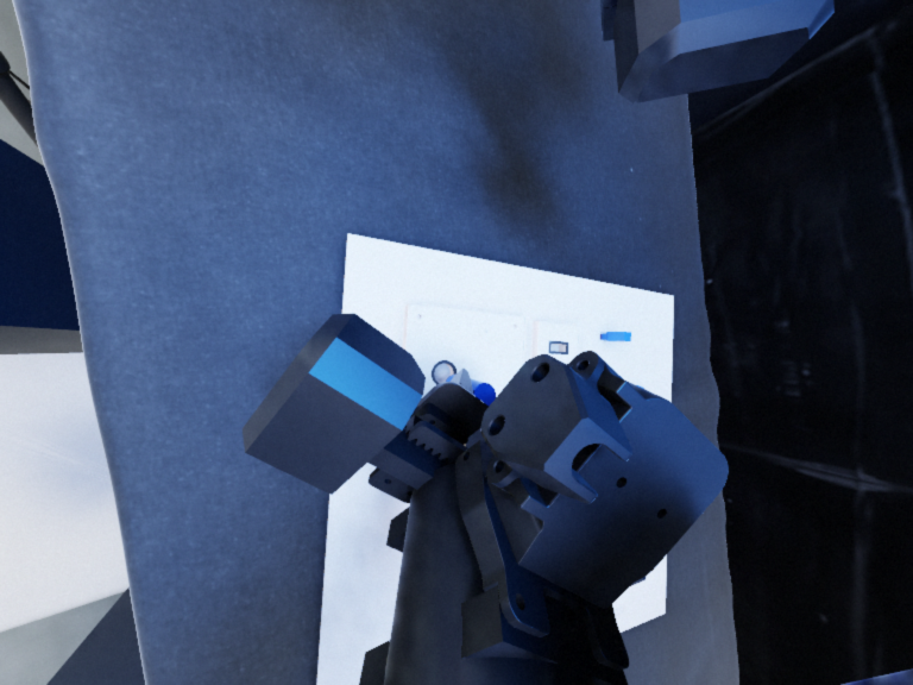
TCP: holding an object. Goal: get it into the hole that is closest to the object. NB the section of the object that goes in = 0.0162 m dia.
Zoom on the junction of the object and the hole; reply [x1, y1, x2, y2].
[390, 330, 510, 450]
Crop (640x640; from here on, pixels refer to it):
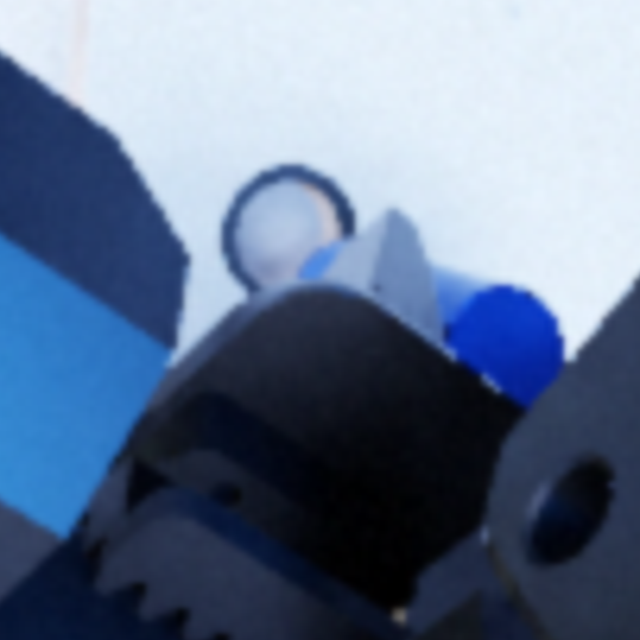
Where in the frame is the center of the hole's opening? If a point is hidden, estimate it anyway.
(289, 236)
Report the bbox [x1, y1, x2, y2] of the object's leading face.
[289, 239, 395, 352]
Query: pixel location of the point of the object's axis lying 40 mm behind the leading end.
(465, 340)
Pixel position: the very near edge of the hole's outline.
(238, 222)
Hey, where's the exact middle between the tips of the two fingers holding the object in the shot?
(418, 273)
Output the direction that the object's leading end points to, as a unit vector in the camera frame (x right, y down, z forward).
[-0.37, 0.00, 0.93]
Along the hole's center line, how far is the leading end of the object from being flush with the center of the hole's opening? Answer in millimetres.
Hard to tell from this far: about 1 to 26 mm. A closer look would help.
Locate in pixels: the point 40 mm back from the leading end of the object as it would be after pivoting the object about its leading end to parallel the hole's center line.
(469, 335)
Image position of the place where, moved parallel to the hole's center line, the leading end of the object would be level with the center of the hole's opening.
(295, 281)
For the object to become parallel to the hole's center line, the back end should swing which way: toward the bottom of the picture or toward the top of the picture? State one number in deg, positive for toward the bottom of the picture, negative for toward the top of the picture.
-1
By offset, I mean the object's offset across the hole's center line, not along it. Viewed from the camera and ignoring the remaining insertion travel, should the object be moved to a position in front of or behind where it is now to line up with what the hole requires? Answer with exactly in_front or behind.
in_front
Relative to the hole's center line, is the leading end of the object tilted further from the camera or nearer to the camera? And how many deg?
0°
